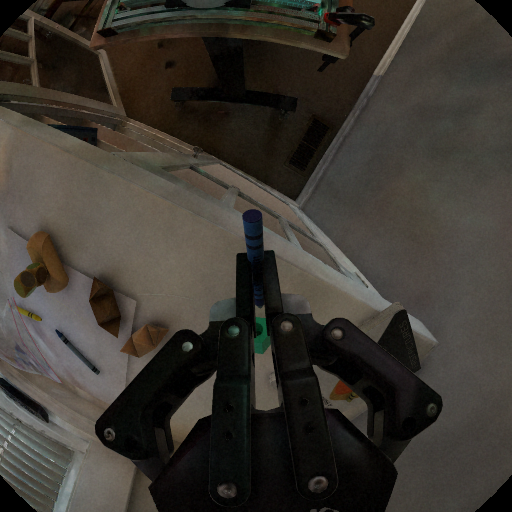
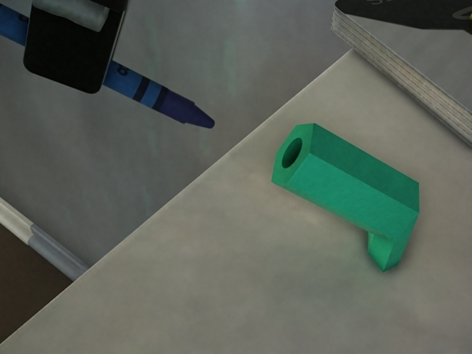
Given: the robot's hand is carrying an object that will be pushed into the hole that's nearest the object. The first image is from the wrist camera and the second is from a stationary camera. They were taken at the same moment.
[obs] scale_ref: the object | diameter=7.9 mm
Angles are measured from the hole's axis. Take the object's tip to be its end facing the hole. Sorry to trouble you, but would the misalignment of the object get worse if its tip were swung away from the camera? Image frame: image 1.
No
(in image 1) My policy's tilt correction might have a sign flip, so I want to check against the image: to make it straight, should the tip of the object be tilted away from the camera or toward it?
The tip should be tilted away from the camera.
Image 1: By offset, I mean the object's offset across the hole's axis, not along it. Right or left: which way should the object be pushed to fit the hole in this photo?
It should be pushed to the left.
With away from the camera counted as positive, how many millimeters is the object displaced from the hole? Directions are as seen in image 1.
8.4 mm
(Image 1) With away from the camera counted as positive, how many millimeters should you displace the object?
-8.4 mm
